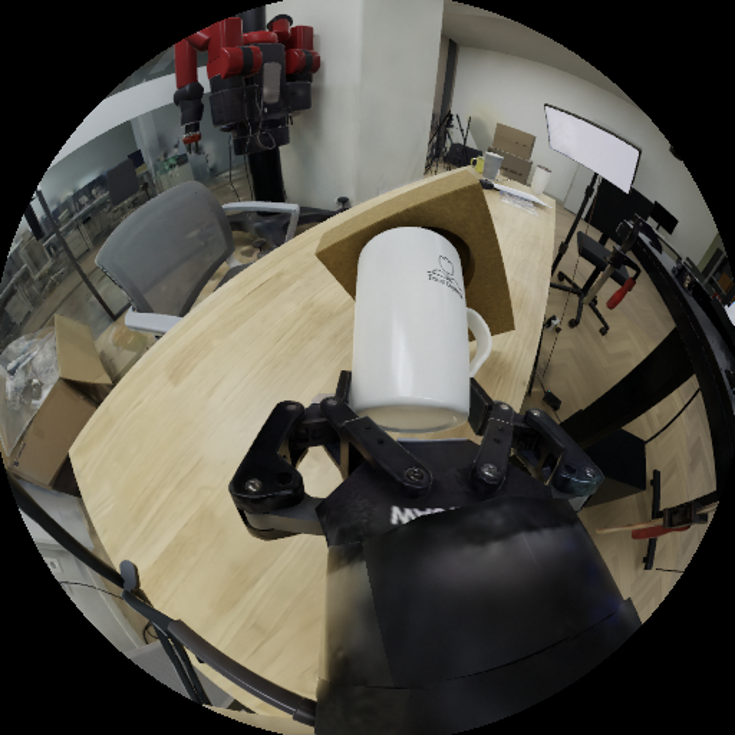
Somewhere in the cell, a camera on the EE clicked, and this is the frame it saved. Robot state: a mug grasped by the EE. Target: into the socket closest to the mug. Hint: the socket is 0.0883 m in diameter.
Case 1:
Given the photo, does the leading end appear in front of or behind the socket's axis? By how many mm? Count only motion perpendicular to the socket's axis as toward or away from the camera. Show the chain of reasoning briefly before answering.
Leading end at (409,268), socket at (425,270)
Gap along the axis ≈ 7.3 mm
Pushed straight in, it lands at (409,263)
Its miss has a component of 9.2 px toward the viewer
Scale that way ≈ 0.93 px/mm
Offset = 9.2 / 0.93 = 9.9 mm
=> In front, 9.9 mm

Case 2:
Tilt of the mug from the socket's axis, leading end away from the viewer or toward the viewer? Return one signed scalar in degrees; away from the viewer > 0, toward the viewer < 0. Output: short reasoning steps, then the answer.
Leading end at (409,268)
50 mm back along its center line: (410,314)
If it were straight, that would be at (413,309)
The difference has a component of 4.9 px away from the viewer
At about 1.0 px/mm, that's 4.9 / 1.0 = 4.9 mm
Its tail end leans asin(4.9 / 50) = 6° that way, so its leading end points toward the viewer
=> -6

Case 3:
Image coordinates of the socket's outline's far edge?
(429,306)

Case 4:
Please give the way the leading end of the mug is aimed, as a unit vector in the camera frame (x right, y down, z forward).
[0.08, -0.89, 0.45]

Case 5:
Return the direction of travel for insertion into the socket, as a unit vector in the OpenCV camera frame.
[0.06, -0.84, 0.54]
